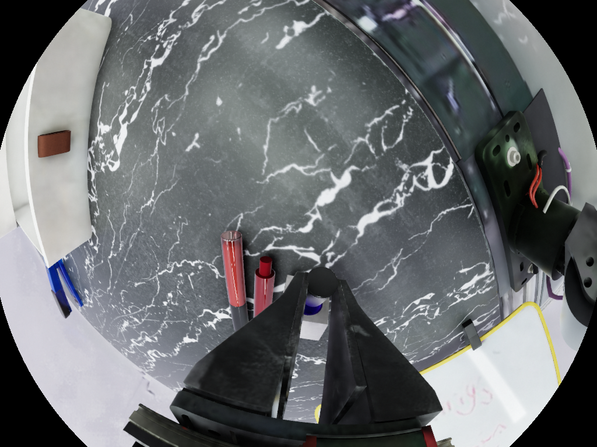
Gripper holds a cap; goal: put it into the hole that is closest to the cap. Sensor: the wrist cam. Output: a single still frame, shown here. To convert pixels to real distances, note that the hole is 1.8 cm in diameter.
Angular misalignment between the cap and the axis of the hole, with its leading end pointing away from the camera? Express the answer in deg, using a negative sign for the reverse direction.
+25

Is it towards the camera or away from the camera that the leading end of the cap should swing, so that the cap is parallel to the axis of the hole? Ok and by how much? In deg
Towards, 25°
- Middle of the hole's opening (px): (307, 302)
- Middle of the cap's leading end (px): (313, 295)
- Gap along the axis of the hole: 9.7 mm
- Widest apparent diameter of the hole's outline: 26 px
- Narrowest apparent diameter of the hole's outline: 22 px
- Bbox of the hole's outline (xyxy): [294, 291, 320, 313]
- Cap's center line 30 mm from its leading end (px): (319, 285)
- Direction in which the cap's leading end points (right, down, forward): [-0.04, 0.48, 0.88]
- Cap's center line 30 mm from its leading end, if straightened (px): (323, 265)
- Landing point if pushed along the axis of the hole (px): (310, 302)
